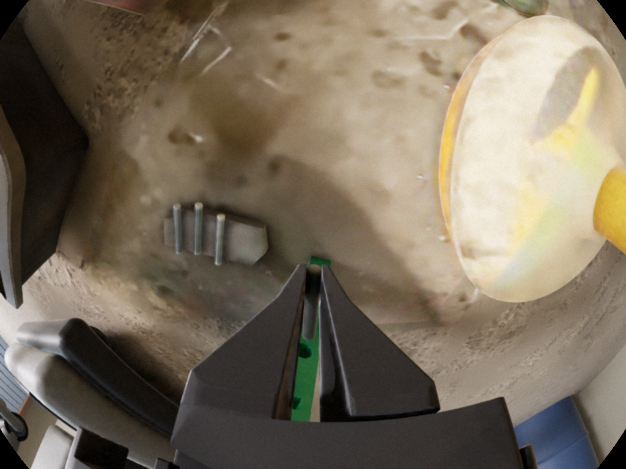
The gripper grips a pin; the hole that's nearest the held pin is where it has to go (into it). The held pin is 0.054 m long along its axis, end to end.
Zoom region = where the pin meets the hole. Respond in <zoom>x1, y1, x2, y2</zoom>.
<zoom>250, 280, 350, 380</zoom>
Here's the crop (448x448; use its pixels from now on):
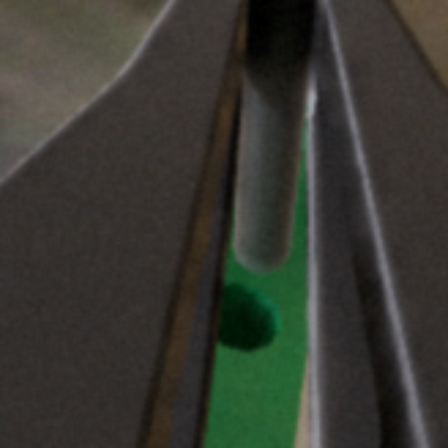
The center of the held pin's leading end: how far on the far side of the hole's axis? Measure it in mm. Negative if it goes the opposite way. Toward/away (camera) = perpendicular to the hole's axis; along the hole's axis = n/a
0
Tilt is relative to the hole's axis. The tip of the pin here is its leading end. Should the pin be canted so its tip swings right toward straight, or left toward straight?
Left
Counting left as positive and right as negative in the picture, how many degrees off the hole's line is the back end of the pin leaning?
9°
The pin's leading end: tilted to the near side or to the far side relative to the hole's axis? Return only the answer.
far side
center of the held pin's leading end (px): x=261, y=255
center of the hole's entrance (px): x=241, y=316
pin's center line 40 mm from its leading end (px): x=278, y=45
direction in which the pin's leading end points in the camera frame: [-0.06, 0.84, 0.55]
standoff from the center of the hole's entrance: 15 mm
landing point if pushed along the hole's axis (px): x=237, y=317
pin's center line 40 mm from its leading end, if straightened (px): x=344, y=38
